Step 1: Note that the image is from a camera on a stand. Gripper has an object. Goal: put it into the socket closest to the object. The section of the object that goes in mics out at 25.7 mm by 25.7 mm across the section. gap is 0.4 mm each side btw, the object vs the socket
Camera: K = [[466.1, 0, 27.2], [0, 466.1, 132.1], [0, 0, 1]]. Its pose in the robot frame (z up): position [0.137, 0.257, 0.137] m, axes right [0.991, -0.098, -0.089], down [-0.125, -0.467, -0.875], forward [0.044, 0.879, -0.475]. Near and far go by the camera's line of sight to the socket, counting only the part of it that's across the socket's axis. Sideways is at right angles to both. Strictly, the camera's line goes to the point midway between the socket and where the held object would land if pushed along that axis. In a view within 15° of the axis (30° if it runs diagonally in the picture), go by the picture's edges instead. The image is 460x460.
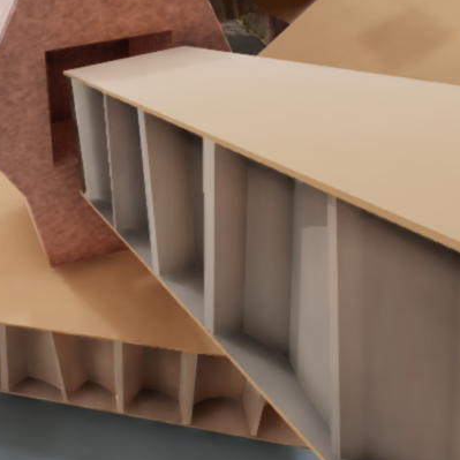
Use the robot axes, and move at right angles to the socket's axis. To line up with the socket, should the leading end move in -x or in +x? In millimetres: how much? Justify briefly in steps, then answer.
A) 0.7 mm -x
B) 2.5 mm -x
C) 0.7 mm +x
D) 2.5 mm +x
Move right ≈ -0.3 mm, along [0.77, 0.11, 0.63]
Move away from the camera ≈ -3.6 mm, along [0.62, 0.09, -0.78]
x: -0.3 × 0.77 + -3.6 × 0.62 = -2.5 mm
Final answer: B

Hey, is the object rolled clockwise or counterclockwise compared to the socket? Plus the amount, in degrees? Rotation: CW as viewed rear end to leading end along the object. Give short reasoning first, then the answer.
Across its leading end, its midline runs from [125, 58] to [137, 178]
Matched to the socket, that would run from [126, 57] to [135, 179]
So it's rolled about 1° counterclockwise
Final answer: counterclockwise, 1 degree

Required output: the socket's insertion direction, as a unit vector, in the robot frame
[-0.14, 0.99, 0.00]

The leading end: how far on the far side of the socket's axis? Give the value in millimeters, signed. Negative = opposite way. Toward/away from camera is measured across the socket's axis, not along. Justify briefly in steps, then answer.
Leading end at [131, 120], socket at [110, 101]
Gap along the axis ≈ 4.9 mm
Pushed straight in, it lands at [121, 111]
Its miss has a component of 14.4 px away from the camera
Scale that way ≈ 3.96 px/mm
Offset = 14.4 / 3.96 = 3.6 mm
Final answer: +3.6

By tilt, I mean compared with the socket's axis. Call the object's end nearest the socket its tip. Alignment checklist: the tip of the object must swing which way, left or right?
right

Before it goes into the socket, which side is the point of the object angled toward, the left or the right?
It's angled toward the left.

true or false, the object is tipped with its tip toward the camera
false

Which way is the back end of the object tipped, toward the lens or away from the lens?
Toward the lens

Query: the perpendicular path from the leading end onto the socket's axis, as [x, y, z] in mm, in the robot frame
[-2.5, -0.3, 2.6]

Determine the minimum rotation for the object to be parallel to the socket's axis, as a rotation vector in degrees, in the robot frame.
[12, 2, -1]

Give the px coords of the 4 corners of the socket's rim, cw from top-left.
[44, 51], [172, 29], [165, 144], [53, 168]

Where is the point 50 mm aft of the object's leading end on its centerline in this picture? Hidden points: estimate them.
[348, 233]

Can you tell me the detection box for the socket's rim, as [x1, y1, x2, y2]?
[44, 29, 172, 168]

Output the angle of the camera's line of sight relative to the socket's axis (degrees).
33 degrees

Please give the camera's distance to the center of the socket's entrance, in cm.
9.9 cm

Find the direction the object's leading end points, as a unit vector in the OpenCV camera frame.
[-0.23, -0.25, 0.94]

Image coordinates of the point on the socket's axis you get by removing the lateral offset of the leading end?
[119, 111]

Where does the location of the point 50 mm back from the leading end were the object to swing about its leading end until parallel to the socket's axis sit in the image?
[324, 313]
